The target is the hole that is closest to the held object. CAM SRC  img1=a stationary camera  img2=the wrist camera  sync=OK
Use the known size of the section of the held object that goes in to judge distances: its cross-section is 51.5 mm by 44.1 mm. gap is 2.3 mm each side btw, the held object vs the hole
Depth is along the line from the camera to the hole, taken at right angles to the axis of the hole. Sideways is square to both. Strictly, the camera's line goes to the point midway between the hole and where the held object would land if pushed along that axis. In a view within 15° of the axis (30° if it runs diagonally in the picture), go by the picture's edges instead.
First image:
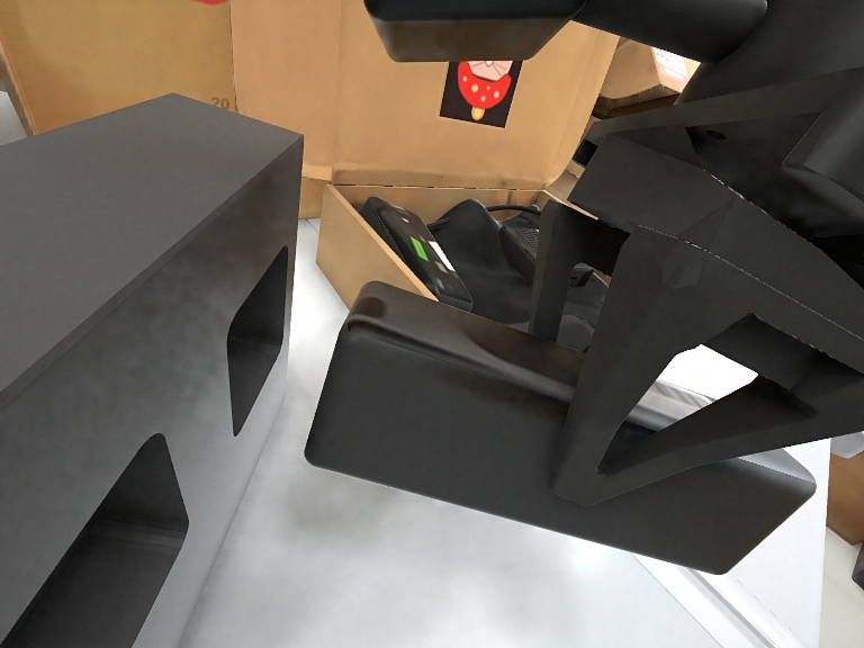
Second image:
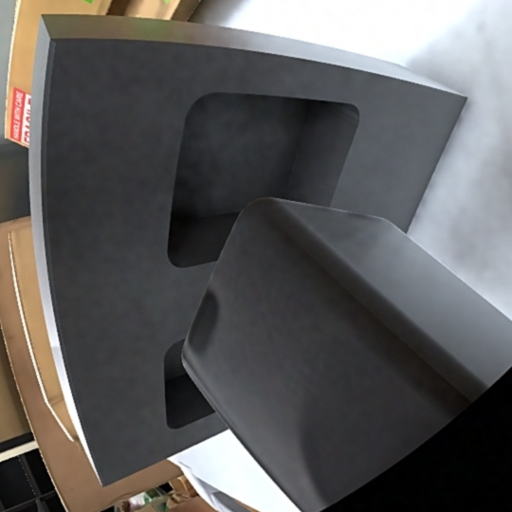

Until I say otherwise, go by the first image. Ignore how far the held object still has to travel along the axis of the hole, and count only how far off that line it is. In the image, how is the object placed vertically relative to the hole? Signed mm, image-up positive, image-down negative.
-2.1 mm
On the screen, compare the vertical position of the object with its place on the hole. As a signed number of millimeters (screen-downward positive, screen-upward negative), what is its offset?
+2.1 mm
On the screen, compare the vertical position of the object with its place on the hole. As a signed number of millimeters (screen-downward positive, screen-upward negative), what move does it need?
-2.1 mm
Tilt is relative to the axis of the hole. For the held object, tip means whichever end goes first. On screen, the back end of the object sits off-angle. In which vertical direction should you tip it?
Up
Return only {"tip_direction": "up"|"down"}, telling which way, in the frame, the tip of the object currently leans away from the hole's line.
{"tip_direction": "up"}
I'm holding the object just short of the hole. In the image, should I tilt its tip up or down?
Down
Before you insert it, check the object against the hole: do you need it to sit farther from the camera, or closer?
Farther
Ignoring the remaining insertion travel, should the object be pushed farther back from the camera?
Yes.
